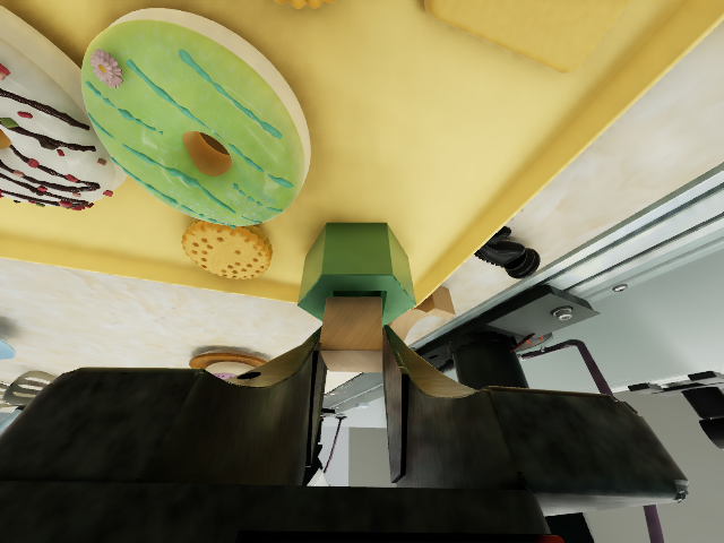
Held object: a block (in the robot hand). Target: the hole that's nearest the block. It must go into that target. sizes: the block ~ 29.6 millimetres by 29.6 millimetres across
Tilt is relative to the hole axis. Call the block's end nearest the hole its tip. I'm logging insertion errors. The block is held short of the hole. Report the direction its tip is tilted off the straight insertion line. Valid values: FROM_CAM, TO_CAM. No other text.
FROM_CAM
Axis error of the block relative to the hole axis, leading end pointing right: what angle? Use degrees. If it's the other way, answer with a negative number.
3
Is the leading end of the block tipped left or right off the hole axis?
Right
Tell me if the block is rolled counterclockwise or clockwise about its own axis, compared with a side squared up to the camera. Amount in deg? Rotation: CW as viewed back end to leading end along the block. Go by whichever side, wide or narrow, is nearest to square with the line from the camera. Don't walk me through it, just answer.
Counterclockwise, 7 degrees
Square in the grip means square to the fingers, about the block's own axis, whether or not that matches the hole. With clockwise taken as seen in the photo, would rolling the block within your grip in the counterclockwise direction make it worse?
Yes
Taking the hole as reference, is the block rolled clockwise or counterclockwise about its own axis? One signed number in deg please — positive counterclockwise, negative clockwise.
5
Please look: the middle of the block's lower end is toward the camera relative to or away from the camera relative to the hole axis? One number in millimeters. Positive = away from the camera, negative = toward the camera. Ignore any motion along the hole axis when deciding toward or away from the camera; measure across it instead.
0.5
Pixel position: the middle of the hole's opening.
[357, 306]
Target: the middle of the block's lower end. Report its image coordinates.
[356, 311]
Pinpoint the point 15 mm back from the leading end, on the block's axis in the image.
[354, 335]
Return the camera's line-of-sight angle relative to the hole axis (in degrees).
60 degrees
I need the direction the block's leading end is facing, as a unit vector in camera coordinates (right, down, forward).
[0.04, -0.75, 0.65]
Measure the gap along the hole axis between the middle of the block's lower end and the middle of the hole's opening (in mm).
3.0 mm
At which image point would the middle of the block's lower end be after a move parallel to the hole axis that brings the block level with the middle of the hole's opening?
[356, 306]
